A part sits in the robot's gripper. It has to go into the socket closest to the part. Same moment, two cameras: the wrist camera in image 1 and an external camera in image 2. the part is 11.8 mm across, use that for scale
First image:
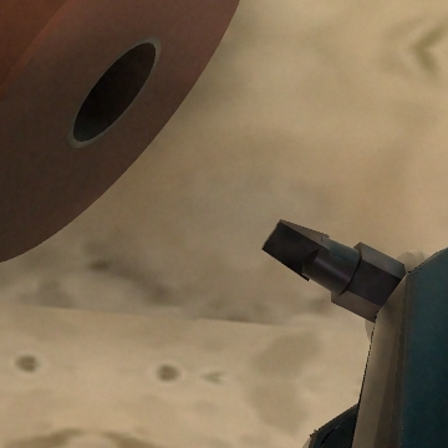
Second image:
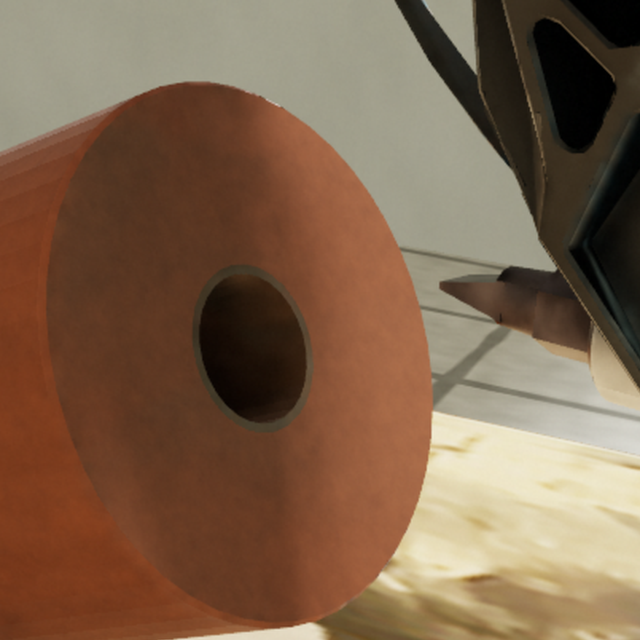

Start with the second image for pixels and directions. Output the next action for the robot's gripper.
Tilt the part's tail end 25° up in the image, pivoting on its leading end. Shift the part 1.2 mm down in the image and 1.1 mm farther from the camera. Then slide it straight in.
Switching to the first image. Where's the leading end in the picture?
(270, 234)
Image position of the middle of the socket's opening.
(115, 92)
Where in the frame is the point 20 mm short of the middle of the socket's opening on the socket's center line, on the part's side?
(254, 203)
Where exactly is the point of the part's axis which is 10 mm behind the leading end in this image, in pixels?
(349, 273)
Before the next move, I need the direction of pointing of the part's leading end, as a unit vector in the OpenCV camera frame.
[-0.86, -0.44, -0.26]
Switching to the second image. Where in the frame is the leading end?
(454, 281)
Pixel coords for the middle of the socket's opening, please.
(254, 348)
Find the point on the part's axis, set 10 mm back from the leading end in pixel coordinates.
(563, 309)
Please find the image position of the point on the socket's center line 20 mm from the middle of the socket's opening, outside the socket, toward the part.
(431, 303)
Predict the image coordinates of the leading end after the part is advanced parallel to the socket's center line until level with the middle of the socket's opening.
(242, 337)
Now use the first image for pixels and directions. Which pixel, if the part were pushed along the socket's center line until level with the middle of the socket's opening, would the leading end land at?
(105, 102)
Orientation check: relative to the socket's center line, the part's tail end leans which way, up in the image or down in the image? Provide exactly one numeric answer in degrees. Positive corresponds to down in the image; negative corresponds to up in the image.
-11
